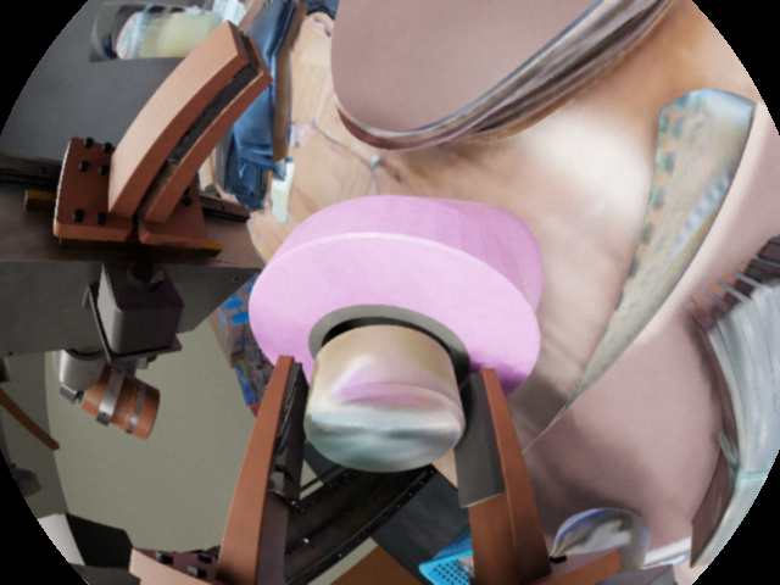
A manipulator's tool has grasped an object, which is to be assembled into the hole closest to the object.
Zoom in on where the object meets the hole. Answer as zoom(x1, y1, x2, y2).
zoom(230, 230, 520, 520)
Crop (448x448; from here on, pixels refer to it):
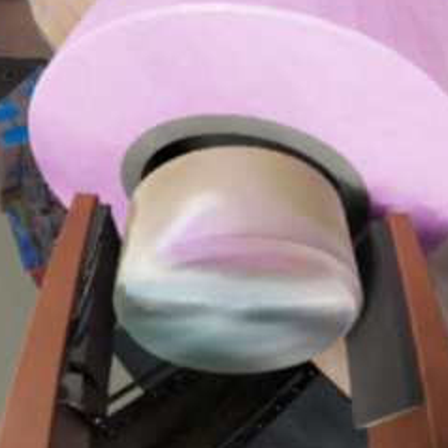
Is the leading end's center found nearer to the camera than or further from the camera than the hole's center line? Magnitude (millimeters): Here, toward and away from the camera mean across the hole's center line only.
Nearer, 3.5 mm
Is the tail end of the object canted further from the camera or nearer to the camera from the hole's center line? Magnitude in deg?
Nearer, 12°
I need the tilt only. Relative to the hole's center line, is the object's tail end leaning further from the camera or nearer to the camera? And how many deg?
Nearer, 12°
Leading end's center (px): [235, 235]
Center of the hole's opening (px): [242, 207]
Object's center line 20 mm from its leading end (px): [237, 315]
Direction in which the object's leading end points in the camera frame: [-0.03, -0.52, 0.85]
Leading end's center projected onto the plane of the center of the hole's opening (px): [242, 199]
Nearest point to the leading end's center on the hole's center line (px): [235, 242]
